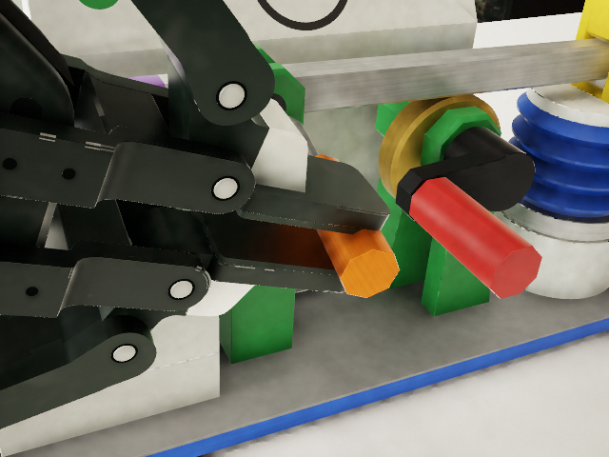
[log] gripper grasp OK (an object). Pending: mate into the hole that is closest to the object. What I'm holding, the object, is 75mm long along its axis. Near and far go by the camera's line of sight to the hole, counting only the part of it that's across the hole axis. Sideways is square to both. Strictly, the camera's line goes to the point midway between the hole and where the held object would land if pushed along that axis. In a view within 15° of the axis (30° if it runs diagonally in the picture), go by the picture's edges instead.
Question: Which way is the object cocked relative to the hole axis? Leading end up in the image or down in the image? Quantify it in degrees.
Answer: up, 9 deg

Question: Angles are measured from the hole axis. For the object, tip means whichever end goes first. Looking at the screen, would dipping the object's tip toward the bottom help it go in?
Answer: Yes

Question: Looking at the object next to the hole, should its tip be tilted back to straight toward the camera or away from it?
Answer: Its tip should be tilted back toward the camera.

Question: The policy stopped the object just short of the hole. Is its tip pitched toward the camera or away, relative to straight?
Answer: Its tip is pitched away from the camera.

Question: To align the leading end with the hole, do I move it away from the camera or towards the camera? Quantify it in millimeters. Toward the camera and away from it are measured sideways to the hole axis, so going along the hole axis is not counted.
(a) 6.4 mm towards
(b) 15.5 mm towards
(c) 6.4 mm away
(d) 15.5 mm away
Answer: a

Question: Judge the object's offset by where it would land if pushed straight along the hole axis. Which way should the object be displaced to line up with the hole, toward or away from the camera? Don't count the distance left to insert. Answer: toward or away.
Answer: toward

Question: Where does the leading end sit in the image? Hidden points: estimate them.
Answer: (288, 120)

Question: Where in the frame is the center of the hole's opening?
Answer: (269, 110)

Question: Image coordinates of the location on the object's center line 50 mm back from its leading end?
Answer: (337, 211)

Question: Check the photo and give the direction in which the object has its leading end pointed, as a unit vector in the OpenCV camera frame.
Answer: [-0.26, -0.57, 0.78]

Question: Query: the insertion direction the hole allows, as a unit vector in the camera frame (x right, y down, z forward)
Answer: [-0.41, -0.50, 0.76]

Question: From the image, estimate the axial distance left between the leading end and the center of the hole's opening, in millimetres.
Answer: 1.1 mm

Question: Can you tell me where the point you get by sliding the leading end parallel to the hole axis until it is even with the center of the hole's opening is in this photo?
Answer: (287, 118)

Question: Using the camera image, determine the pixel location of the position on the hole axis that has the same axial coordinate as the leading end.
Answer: (271, 111)

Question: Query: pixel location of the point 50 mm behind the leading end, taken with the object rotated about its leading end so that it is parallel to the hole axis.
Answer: (367, 197)

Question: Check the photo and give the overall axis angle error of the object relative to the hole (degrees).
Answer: 10 deg
